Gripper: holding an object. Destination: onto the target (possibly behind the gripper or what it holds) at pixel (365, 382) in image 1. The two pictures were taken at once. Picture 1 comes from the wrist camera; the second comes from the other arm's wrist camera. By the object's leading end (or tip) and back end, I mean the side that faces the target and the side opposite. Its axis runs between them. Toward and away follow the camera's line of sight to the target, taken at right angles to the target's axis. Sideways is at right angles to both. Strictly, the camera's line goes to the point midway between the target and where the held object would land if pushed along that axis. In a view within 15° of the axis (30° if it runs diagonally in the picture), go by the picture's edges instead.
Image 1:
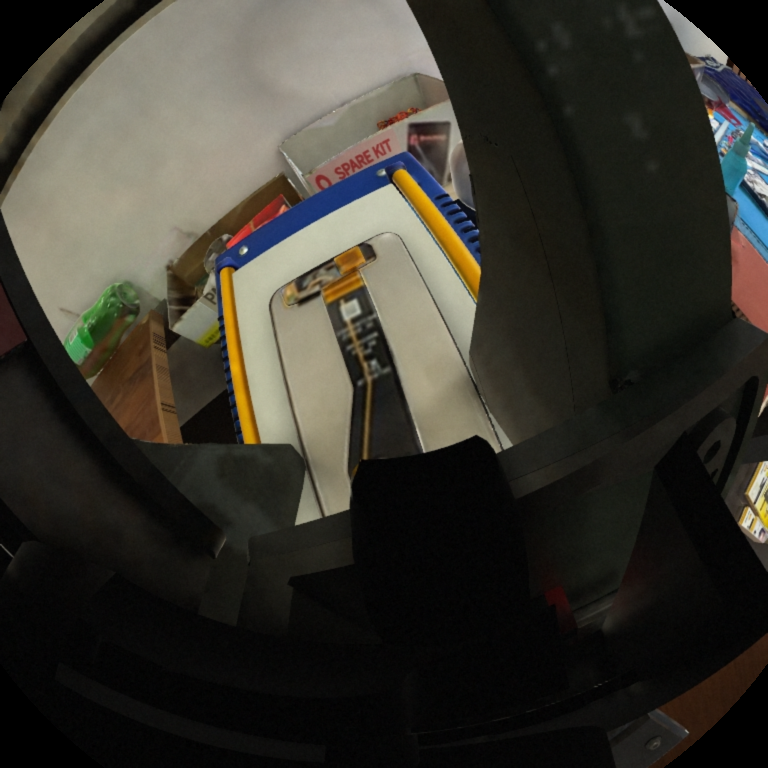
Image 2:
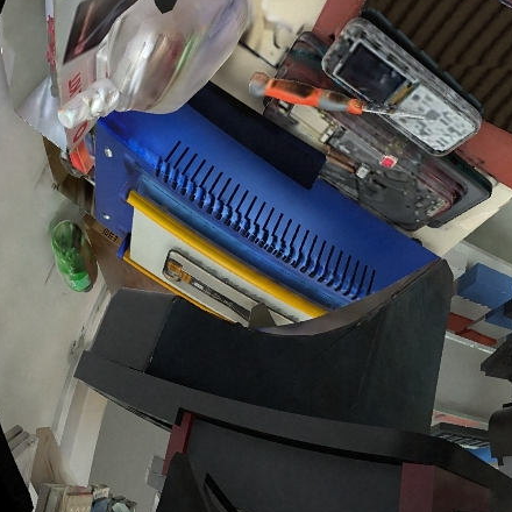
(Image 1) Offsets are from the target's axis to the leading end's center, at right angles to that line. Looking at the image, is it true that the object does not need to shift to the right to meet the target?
Yes
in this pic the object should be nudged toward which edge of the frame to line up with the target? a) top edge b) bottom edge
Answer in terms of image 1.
a
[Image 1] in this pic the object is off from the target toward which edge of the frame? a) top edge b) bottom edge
b
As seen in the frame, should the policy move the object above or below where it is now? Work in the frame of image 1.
Above
